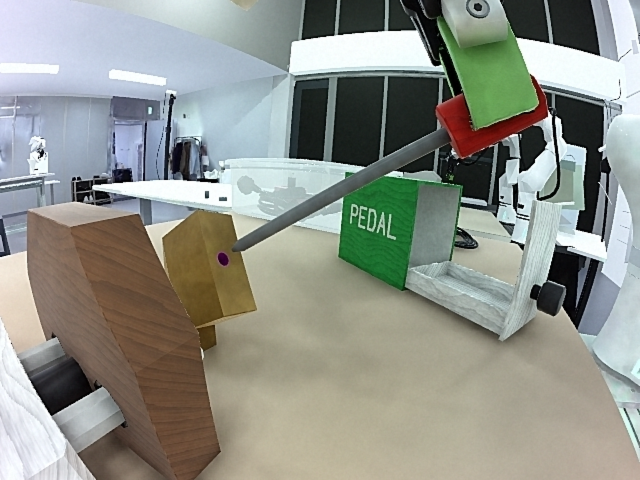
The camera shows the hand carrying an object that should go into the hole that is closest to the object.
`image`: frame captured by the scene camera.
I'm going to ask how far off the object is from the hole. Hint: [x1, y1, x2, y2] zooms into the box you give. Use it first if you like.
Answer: [190, 200, 290, 300]
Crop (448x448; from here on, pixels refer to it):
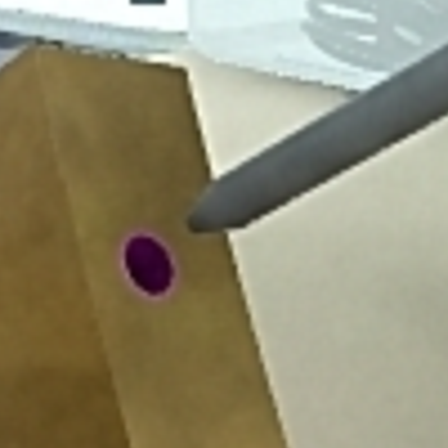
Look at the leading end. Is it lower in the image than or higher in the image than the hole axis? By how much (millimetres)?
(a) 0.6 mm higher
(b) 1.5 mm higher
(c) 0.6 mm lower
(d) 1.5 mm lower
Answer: b
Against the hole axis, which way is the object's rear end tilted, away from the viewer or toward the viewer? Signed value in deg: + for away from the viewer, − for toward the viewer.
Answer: 1
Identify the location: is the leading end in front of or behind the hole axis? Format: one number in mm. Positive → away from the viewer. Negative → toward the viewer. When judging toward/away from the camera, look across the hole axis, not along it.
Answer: 2.4
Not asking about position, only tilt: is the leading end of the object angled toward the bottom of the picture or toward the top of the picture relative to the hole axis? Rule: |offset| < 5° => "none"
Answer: none
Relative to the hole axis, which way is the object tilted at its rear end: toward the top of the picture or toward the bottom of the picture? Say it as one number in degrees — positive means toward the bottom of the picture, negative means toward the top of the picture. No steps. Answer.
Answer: -1
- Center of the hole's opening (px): [149, 264]
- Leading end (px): [192, 225]
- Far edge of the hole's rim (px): [167, 254]
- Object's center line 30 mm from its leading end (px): [400, 106]
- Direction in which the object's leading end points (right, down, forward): [-0.81, 0.40, 0.42]
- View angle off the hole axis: 46°
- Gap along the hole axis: 6.3 mm
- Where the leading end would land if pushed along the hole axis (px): [155, 245]
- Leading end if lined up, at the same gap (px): [185, 244]
